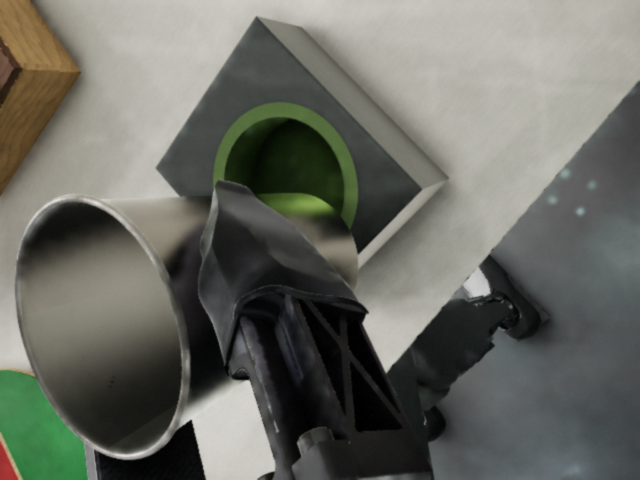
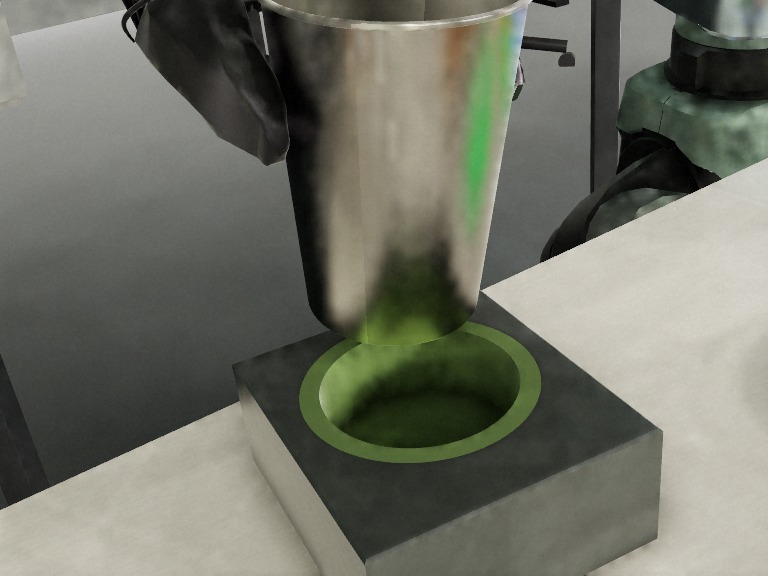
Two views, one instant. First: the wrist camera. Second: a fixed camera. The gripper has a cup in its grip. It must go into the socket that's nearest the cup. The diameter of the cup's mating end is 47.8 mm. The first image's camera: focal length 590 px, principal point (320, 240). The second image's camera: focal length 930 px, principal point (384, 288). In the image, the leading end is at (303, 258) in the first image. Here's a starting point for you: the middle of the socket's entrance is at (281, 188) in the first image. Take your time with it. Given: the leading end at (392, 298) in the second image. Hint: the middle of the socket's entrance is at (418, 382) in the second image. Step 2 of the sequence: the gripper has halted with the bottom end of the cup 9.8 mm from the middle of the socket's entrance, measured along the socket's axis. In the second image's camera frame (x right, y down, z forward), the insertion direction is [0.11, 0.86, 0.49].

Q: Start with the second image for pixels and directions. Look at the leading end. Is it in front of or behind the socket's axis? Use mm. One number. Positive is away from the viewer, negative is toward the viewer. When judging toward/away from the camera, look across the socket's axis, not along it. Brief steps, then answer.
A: The second image: leading end at (392, 298), socket at (418, 382)
The first image: leading end at (303, 258), socket at (281, 188)
Let g be the gap along the axis, d the offset away from the second image's camera, and s the offset to the right in the second image
s ≈ -4.2 mm
In the second image it looks 22.8 mm out along the axis: 0.81 g + 0.58 d + 0.01 s = 22.8
In the first image it looks 24.6 mm across the axis (down is positive): 0.99 d + 0.15 s = 24.6
Solving: g = 10.0 mm, d = 25.5 mm
So: 25.5

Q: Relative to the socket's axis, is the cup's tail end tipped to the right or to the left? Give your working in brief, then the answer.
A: Leading end at (392, 298)
50 mm back along its center line: (393, 120)
If it were straight, that would be at (371, 117)
The difference has a component of 21.6 px to the right
At about 4.24 px/mm, that's 21.6 / 4.24 = 5.1 mm
Its tail end leans asin(5.1 / 50) = 6° that way, so its leading end points to the left
So: Right

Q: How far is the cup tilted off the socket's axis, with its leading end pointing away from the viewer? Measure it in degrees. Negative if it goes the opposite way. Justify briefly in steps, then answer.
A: Leading end at (392, 298)
50 mm back along its center line: (393, 120)
If it were straight, that would be at (371, 117)
The difference has a component of 4.3 px toward the viewer
At about 1.43 px/mm, that's 4.3 / 1.43 = 3.0 mm
Its tail end leans asin(3.0 / 50) = 3° that way, so its leading end points away from the viewer
So: 3

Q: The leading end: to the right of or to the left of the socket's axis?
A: Left
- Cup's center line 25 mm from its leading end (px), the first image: (255, 274)
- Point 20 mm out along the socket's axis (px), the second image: (411, 313)
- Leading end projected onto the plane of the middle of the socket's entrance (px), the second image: (396, 329)
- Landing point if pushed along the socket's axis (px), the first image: (316, 252)

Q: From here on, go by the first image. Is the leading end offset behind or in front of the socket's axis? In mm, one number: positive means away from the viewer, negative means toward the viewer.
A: -5.1

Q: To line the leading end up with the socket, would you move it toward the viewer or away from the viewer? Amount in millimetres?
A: 5.1 mm away

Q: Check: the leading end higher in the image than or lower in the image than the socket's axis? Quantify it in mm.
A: 25.3 mm lower

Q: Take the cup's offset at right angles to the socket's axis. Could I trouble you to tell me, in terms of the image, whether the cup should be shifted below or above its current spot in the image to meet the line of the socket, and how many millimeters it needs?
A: Above, 25.3 mm
